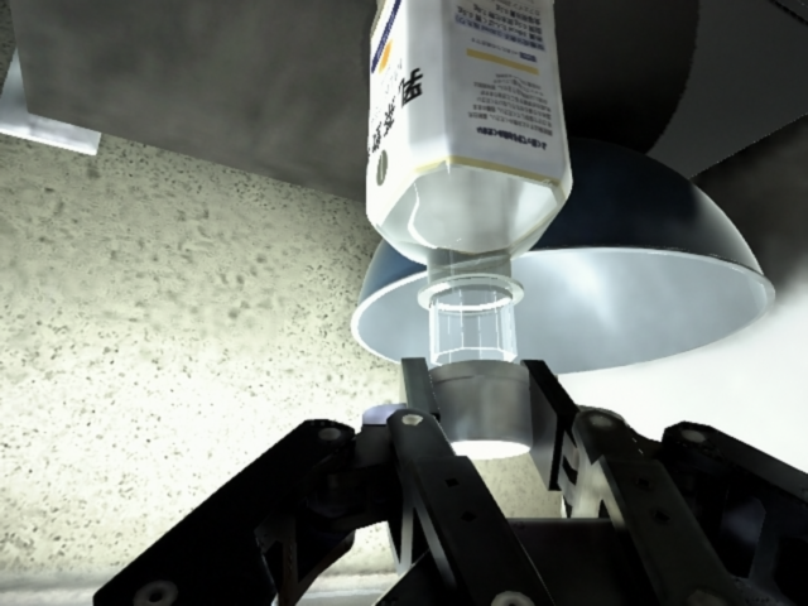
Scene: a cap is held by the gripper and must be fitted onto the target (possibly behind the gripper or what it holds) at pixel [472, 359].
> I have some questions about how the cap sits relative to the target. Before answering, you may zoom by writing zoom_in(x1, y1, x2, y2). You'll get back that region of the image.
zoom_in(380, 330, 540, 490)
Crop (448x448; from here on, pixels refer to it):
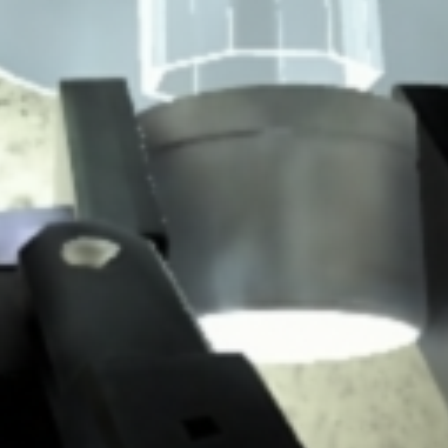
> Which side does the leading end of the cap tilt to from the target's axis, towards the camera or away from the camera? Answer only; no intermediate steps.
away
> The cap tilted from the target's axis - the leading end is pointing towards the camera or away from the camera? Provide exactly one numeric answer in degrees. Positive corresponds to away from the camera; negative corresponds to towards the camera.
5
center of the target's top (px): (258, 83)
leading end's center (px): (264, 131)
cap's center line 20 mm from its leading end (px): (276, 322)
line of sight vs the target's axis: 75 degrees
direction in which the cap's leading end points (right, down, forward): [0.00, -0.90, 0.43]
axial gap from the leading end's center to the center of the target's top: 5.7 mm
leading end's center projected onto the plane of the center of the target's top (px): (262, 79)
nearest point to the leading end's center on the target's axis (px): (260, 135)
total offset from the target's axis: 1.9 mm
